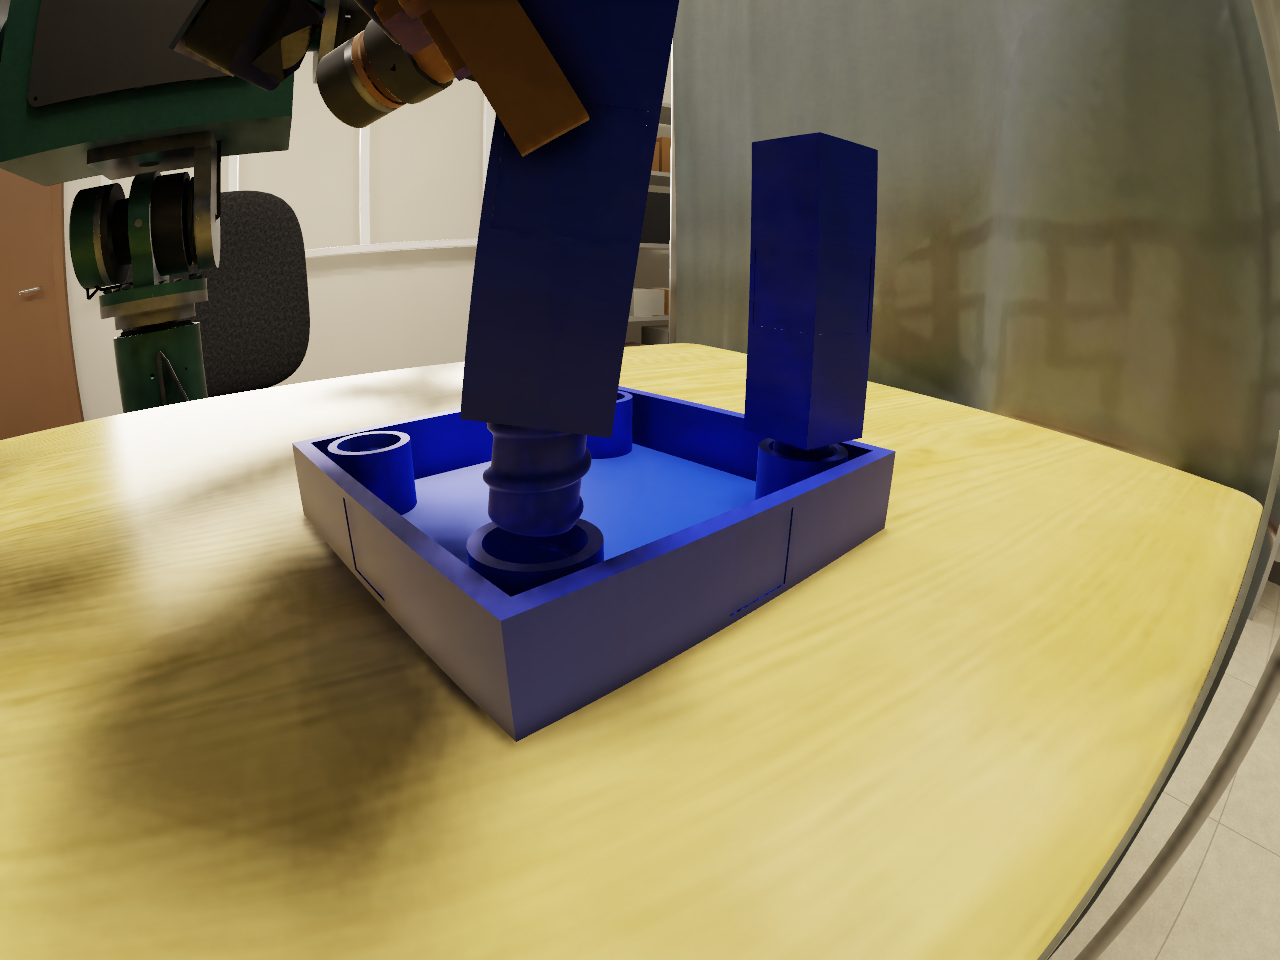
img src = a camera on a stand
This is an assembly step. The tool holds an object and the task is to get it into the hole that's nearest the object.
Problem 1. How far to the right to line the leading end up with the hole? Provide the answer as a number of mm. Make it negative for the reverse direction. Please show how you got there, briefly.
Leading end at (532, 518), hole at (534, 539)
Gap along the axis ≈ 5.4 mm
Pushed straight in, it lands at (533, 540)
Its miss has a component of 1.2 px to the left
Scale that way ≈ 4.36 px/mm
Offset = 1.2 / 4.36 = 0.3 mm
Final answer: +0.3

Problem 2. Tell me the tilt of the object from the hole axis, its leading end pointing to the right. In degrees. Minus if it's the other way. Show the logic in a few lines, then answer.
Leading end at (532, 518)
50 mm back along its center line: (557, 293)
If it were straight, that would be at (523, 291)
The difference has a component of 33.9 px to the right
At about 4.88 px/mm, that's 33.9 / 4.88 = 6.9 mm
Its upper end leans asin(6.9 / 50) = 8° that way, so its leading end points to the left
Final answer: -8
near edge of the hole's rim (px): (536, 563)
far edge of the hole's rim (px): (533, 518)
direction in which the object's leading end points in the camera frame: [-0.15, 0.93, 0.33]
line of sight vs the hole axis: 65°
